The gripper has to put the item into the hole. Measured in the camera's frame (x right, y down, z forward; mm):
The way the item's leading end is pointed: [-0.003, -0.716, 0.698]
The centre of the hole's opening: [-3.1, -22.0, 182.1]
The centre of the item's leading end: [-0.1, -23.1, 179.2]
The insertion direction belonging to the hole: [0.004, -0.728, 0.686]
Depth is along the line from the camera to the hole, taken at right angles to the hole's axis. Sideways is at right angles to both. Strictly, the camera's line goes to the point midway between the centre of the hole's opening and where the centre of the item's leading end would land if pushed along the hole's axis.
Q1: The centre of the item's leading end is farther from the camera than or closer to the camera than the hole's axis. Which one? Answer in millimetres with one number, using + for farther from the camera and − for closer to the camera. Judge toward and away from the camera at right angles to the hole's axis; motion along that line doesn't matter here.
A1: -2.9

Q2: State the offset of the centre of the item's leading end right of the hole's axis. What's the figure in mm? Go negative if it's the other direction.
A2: +3.0

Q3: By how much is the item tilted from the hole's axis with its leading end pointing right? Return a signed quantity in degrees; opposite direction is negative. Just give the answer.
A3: 0

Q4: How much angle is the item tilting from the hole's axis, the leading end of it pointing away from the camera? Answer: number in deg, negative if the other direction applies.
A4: +1
